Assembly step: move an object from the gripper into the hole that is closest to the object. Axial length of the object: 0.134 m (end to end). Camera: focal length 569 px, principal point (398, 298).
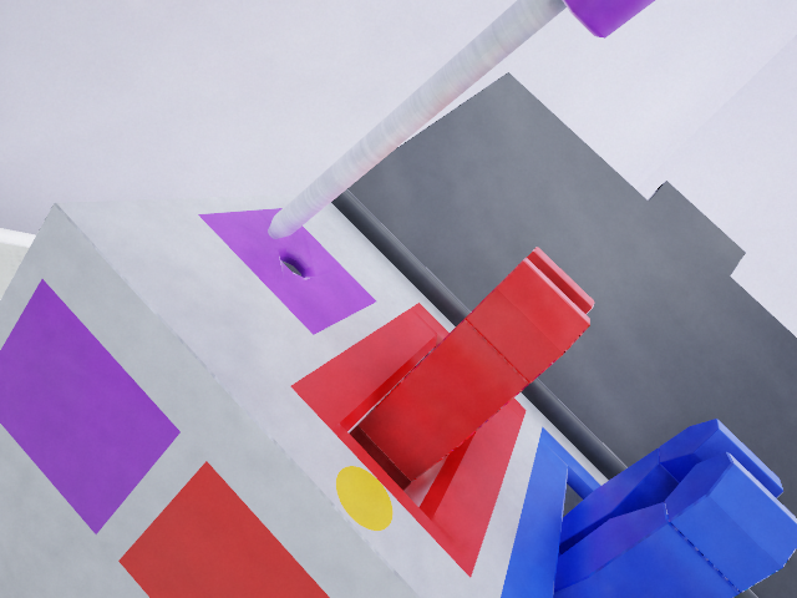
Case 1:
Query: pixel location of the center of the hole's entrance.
(296, 262)

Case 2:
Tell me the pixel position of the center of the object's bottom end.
(273, 233)

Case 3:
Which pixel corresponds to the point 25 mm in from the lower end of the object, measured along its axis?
(349, 168)

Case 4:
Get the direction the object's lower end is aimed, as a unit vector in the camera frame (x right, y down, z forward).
[-0.68, 0.40, 0.61]

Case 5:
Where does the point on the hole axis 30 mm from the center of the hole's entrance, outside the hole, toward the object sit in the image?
(379, 159)

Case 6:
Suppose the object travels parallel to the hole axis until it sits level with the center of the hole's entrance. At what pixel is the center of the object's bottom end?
(258, 253)

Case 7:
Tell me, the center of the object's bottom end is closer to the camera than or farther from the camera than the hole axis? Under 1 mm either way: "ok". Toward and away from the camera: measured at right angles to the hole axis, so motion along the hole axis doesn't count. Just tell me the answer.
Closer

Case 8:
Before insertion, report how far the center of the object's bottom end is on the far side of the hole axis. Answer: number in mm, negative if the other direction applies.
-7.8

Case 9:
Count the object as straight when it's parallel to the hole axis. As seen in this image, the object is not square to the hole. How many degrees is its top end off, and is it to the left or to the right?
9 degrees, to the right

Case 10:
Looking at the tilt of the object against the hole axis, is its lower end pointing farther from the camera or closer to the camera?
Farther

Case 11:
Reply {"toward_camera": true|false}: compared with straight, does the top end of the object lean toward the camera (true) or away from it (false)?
{"toward_camera": true}

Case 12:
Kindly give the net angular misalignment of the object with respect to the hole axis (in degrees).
22
